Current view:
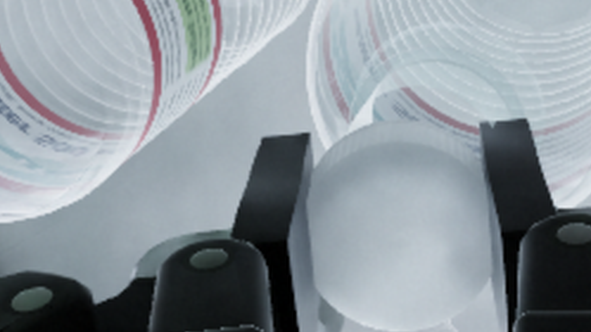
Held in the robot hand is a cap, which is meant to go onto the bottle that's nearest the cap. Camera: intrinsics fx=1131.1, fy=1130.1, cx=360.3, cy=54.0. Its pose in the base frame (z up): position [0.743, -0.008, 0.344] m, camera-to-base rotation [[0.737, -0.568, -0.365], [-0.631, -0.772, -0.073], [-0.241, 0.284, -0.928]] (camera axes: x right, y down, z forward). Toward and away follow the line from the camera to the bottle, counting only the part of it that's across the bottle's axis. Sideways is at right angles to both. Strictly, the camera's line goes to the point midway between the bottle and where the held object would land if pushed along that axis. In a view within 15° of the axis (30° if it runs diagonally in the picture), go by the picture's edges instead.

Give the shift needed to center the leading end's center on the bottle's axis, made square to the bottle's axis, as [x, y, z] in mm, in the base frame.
[5.6, 2.9, 0.0]

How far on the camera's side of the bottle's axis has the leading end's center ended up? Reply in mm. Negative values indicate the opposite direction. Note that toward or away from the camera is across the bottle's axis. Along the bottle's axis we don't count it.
-6

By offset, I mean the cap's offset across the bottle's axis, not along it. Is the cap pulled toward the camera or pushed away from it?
pushed

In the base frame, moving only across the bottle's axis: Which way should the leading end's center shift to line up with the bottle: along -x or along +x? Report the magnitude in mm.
+x, 6 mm

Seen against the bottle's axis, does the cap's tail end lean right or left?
right

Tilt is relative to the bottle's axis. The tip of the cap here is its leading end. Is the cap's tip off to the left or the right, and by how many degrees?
The left, 8°

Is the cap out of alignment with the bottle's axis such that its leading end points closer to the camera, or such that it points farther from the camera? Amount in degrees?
farther, 10°

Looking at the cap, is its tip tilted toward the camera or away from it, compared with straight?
away

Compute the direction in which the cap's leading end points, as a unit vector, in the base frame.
[-0.22, 0.06, -0.97]

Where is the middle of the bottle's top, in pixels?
[436, 136]

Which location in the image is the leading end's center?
[399, 212]

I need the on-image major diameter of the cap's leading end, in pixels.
193 px

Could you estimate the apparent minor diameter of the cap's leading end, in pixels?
182 px

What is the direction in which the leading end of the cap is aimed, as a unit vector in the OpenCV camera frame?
[0.03, -0.19, 0.98]

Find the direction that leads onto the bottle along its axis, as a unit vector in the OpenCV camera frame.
[0.24, -0.28, 0.93]

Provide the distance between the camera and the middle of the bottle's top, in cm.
17.6 cm

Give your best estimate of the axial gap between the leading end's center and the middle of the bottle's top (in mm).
16 mm
